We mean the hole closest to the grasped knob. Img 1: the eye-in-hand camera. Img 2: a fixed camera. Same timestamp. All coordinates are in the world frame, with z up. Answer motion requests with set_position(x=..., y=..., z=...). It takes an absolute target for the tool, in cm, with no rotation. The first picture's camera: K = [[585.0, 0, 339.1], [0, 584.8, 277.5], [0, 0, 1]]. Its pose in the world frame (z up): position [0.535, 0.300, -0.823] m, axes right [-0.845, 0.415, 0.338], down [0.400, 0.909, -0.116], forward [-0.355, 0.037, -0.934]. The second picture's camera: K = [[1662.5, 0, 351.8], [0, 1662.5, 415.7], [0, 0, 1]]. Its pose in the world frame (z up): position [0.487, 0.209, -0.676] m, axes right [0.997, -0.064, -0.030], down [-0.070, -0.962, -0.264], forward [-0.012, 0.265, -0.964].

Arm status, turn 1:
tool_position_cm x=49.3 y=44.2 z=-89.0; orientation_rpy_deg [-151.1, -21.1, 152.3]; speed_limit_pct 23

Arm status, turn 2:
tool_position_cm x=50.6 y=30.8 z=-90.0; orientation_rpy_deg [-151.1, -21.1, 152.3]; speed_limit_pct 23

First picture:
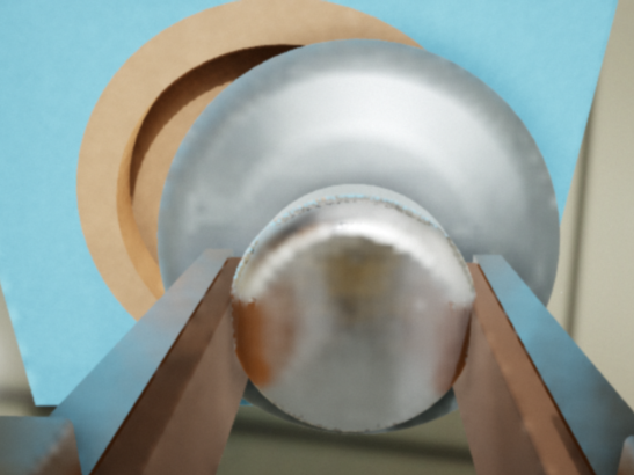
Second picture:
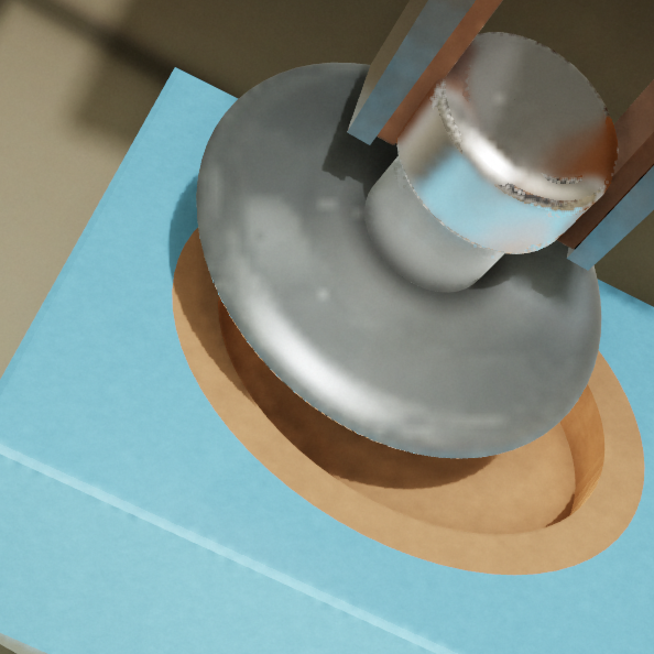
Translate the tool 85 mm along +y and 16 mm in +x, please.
set_position(x=52.2, y=39.3, z=-90.0)

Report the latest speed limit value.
23%
